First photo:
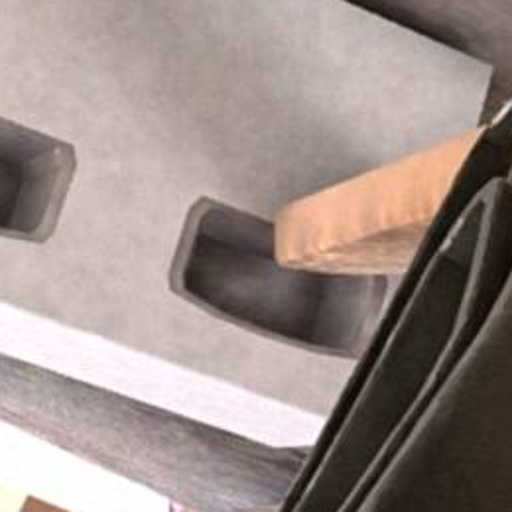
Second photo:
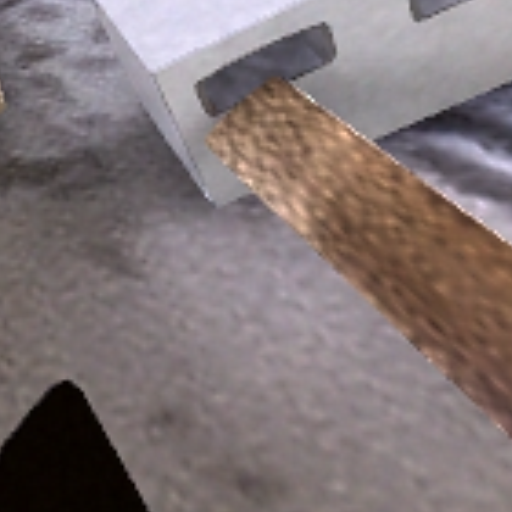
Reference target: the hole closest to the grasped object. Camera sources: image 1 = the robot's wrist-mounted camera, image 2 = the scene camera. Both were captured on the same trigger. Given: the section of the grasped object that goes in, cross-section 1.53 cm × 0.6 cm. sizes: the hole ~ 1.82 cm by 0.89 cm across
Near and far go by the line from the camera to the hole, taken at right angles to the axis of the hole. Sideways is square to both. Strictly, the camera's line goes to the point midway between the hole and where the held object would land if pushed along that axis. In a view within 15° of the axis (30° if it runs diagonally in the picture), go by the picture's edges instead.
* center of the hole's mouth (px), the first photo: (279, 283)
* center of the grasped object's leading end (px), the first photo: (354, 241)
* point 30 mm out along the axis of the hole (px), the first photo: (429, 252)
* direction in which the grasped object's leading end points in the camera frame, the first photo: [-0.34, 0.16, 0.93]
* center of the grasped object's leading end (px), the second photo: (246, 114)
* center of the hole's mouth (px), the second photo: (265, 69)
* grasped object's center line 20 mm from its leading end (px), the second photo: (346, 198)
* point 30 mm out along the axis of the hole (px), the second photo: (408, 223)
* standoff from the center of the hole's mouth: 2 mm
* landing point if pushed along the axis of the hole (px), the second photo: (240, 107)
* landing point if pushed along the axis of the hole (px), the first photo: (346, 243)

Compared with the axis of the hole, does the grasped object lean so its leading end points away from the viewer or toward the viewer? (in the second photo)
away

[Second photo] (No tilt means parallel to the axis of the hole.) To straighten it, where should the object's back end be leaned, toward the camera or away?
It should be leaned away from the camera.

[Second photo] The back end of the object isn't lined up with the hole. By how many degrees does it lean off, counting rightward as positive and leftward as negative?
+8°

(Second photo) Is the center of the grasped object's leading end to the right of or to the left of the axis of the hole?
left

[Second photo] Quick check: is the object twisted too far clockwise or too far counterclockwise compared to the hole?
counterclockwise

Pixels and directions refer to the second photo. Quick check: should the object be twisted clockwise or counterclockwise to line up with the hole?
clockwise

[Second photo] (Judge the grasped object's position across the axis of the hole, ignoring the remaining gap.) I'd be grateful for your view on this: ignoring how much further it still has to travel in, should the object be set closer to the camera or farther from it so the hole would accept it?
closer
